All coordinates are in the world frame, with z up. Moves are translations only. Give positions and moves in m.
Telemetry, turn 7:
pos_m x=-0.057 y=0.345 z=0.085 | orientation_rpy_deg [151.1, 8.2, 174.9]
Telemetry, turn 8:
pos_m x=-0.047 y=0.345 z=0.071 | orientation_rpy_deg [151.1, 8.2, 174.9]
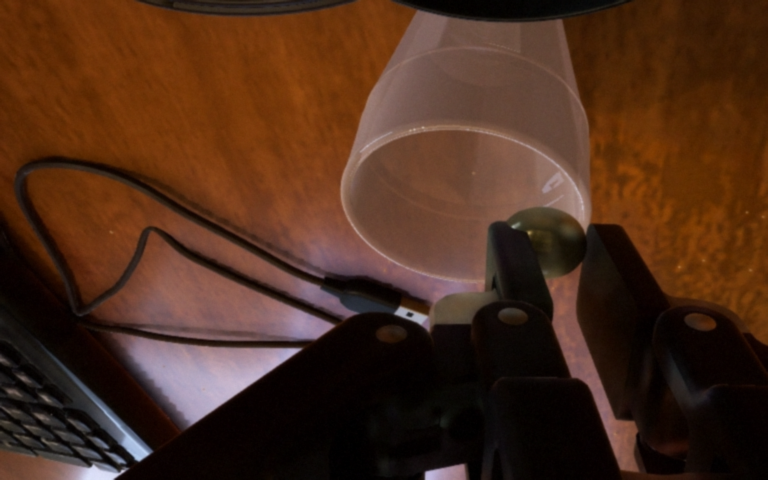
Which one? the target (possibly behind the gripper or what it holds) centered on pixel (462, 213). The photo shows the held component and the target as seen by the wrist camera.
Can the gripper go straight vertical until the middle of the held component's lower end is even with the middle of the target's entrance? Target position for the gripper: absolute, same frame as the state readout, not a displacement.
x=-0.047 y=0.345 z=0.068
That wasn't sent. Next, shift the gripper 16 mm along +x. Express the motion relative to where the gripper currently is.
x=0.016 y=0.000 z=0.000
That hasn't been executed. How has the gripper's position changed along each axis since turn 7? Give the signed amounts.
x=0.010 y=0.000 z=-0.014
